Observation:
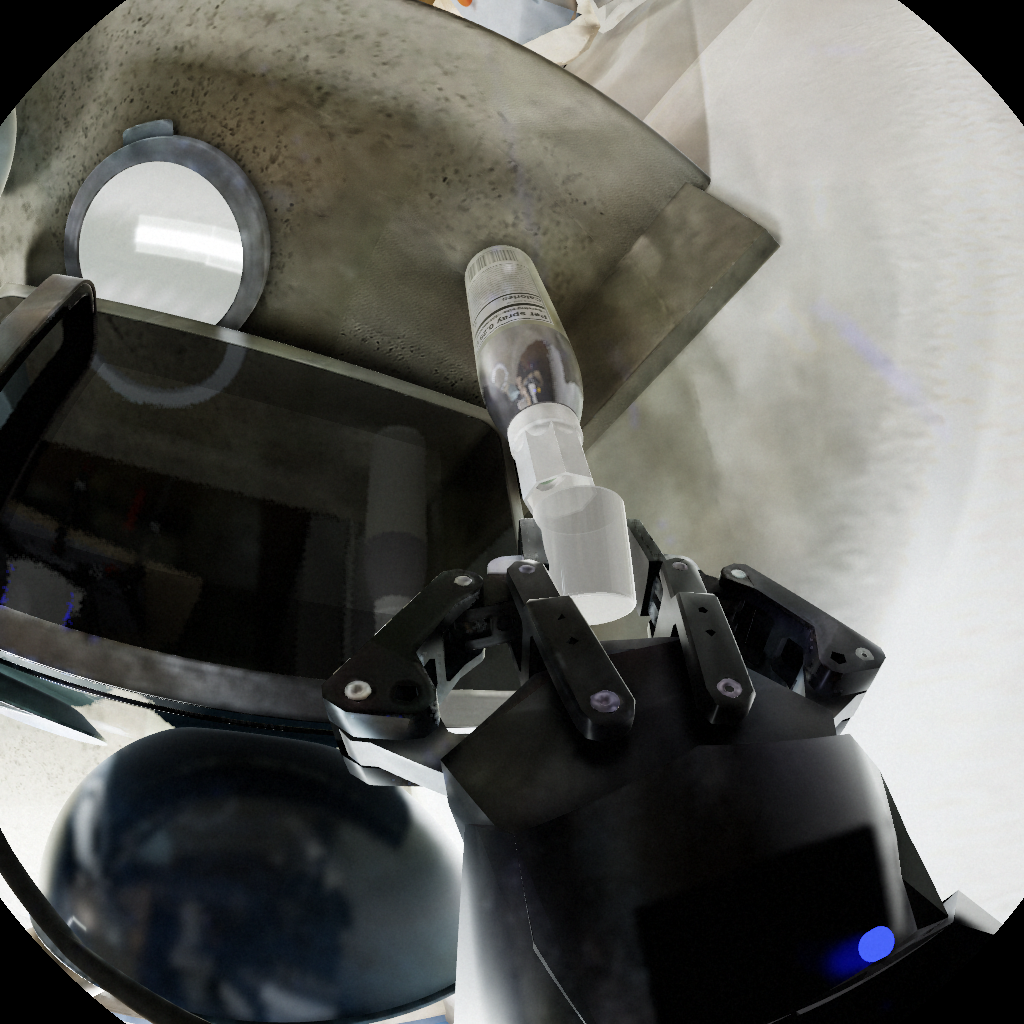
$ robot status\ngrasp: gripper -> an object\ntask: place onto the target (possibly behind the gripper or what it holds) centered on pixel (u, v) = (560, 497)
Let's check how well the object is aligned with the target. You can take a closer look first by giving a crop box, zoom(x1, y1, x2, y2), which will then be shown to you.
zoom(450, 420, 650, 620)
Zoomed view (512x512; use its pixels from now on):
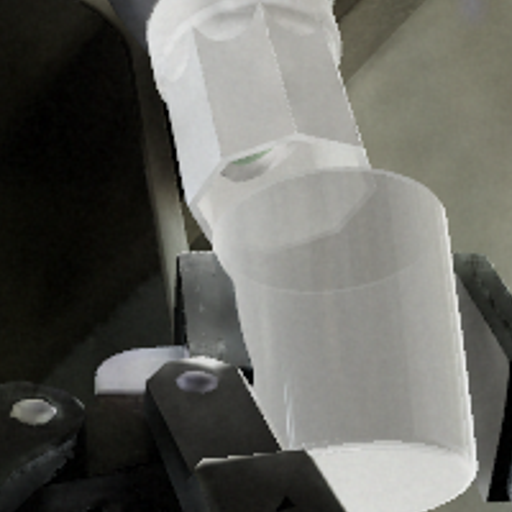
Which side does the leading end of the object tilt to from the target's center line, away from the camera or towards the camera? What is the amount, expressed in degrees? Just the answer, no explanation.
towards, 1°
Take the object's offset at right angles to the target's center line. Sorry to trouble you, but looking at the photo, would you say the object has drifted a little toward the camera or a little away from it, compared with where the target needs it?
away
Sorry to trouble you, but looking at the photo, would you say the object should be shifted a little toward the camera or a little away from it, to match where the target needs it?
toward
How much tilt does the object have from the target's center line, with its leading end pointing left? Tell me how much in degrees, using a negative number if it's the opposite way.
-7
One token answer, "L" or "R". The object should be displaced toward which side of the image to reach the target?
L
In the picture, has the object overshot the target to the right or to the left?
It has overshot to the right.
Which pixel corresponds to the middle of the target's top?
(283, 197)
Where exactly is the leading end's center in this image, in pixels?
(329, 236)
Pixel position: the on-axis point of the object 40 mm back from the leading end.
(355, 485)
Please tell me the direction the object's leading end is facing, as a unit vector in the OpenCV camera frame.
[-0.02, -0.84, 0.54]
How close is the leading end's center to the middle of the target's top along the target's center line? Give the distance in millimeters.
7.8 mm
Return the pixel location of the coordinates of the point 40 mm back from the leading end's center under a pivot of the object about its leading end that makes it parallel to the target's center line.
(392, 476)
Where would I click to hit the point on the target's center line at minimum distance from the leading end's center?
(293, 237)
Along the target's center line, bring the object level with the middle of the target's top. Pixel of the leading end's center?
(318, 195)
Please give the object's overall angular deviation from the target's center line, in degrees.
8°
